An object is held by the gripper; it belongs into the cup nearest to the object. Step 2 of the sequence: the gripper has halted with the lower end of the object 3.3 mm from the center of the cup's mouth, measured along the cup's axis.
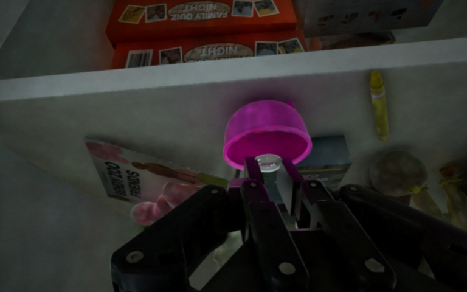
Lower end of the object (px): (266, 158)
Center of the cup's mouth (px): (267, 153)
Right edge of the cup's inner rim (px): (309, 149)
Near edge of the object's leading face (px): (266, 152)
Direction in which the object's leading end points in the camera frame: [-0.02, -0.90, 0.44]
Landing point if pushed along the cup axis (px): (266, 154)
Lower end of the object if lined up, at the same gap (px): (267, 158)
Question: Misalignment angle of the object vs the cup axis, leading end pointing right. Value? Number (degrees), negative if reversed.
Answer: 1
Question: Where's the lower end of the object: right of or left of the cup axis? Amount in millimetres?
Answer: Left, 0.5 mm
